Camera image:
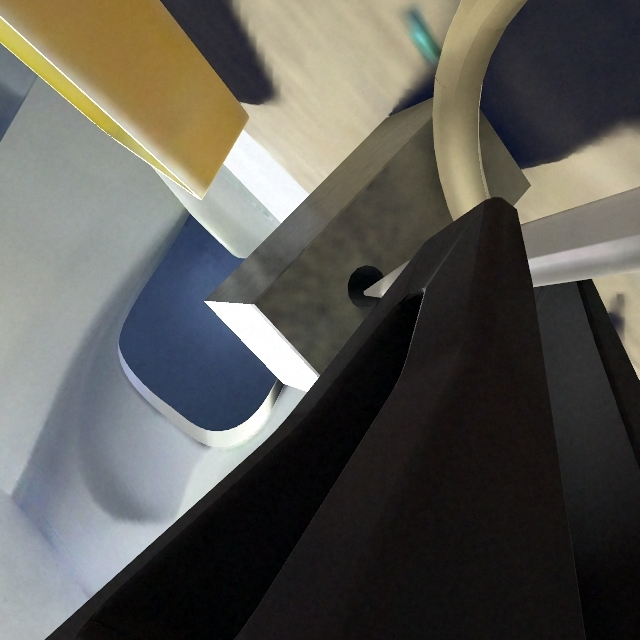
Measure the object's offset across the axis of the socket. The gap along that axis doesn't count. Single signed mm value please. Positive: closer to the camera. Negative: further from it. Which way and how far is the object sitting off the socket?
2.0
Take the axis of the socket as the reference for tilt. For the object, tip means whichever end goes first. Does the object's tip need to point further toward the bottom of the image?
No
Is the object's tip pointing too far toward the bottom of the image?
Yes
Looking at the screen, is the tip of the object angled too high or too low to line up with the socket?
Too low
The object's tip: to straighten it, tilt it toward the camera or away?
Toward, by 5°.
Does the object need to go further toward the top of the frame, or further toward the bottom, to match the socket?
Further toward the top
